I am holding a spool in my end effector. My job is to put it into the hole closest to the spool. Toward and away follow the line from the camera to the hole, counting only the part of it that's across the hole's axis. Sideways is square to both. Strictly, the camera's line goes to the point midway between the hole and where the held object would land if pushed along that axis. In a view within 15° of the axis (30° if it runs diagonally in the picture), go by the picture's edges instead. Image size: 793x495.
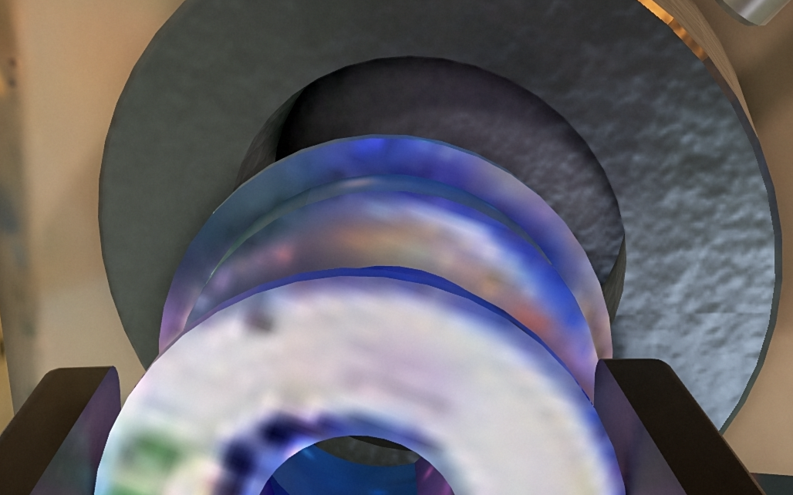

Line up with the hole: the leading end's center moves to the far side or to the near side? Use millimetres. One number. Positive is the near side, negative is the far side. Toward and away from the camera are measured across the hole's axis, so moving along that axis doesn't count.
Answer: 4.9
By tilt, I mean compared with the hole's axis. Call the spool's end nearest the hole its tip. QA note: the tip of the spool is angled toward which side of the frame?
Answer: Left
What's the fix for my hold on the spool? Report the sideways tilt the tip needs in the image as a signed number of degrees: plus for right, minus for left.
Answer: 7°
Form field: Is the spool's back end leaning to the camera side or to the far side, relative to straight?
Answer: The back end leans 16° to the camera side.
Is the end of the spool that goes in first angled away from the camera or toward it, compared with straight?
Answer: away
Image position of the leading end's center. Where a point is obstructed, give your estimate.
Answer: (376, 370)
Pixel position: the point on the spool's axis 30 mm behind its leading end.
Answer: (372, 469)
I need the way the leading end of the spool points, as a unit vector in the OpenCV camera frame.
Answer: [0.04, -0.14, 0.99]
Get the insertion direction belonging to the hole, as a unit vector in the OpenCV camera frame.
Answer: [0.26, -0.34, 0.90]
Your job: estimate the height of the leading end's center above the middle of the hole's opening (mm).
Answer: 19.4 mm
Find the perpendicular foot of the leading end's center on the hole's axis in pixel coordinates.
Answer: (380, 334)
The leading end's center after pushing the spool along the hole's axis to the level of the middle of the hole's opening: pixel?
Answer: (407, 300)
